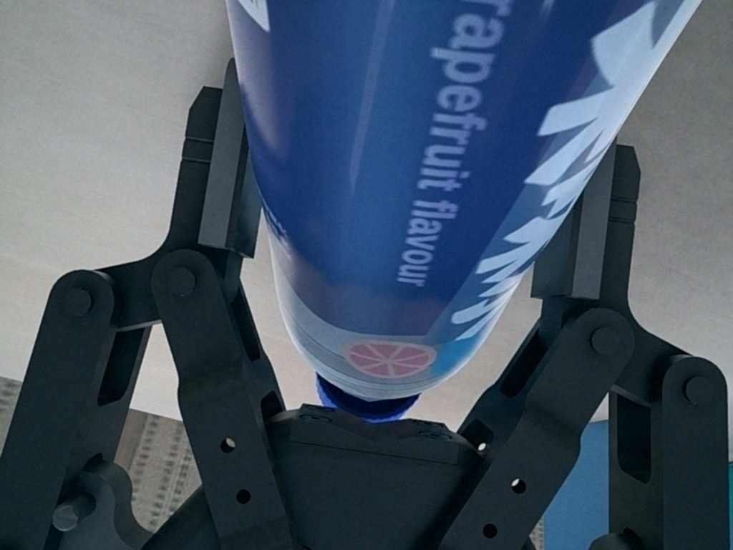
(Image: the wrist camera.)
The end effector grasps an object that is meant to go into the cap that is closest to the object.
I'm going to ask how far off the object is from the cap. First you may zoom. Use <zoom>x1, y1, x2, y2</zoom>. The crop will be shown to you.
<zoom>200, 130, 530, 460</zoom>
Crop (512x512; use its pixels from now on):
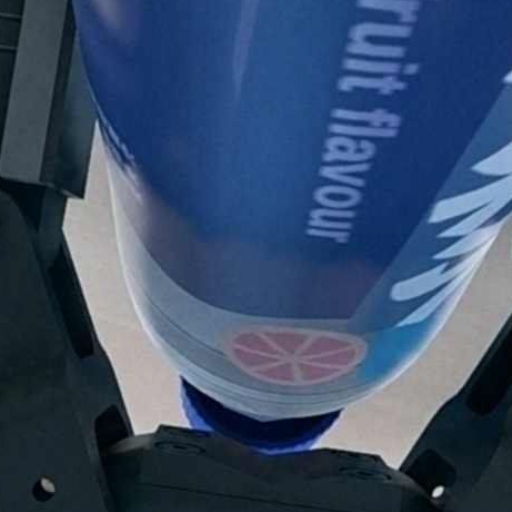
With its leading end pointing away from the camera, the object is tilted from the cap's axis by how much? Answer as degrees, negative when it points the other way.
1
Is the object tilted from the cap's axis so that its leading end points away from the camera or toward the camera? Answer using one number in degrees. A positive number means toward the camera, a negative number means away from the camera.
-1
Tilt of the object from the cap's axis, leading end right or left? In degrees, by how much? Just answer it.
3° right
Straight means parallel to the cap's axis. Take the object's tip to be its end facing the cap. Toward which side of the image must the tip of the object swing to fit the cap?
Left
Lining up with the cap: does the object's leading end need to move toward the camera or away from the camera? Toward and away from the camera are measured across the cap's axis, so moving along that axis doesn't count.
Toward
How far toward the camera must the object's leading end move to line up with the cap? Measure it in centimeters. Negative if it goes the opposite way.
0.3
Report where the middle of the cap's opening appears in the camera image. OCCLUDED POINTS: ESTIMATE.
x=267, y=363
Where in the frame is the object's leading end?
x=269, y=347
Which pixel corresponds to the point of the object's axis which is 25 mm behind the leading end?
x=278, y=303
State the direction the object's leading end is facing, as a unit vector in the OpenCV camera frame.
[-0.06, 0.48, 0.88]
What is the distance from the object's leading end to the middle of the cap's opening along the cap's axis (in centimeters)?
0.3
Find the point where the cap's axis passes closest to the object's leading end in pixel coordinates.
x=268, y=359
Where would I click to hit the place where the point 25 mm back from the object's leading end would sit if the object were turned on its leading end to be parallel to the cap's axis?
x=285, y=303
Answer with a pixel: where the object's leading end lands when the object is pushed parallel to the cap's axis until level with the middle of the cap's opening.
x=268, y=351
